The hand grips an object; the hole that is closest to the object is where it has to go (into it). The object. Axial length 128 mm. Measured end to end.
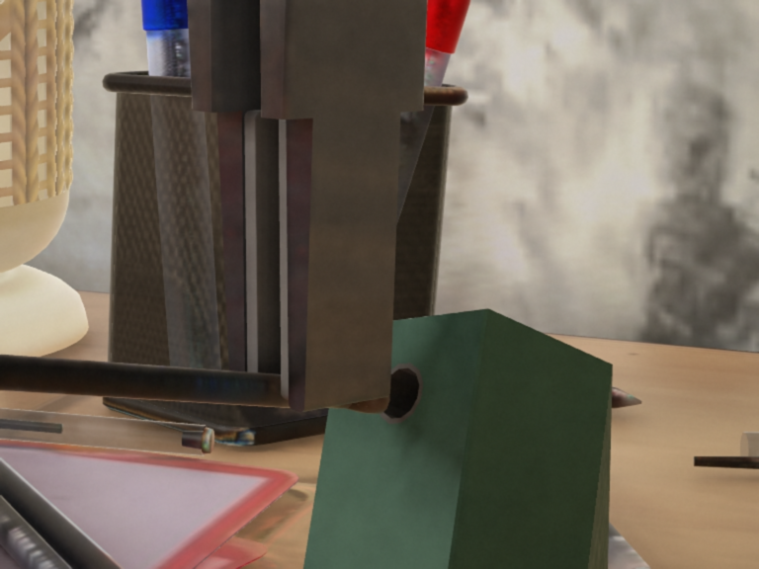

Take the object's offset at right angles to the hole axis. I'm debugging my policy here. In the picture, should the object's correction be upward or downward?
Upward

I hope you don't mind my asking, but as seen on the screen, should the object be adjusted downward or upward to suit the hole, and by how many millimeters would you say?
Upward, 2.0 mm

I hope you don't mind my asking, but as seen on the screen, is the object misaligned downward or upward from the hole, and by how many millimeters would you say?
Downward, 2.0 mm

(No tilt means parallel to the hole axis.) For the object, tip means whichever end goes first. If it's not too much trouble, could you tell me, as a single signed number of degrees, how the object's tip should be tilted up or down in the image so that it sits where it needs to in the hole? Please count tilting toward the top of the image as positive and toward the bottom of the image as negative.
-13°
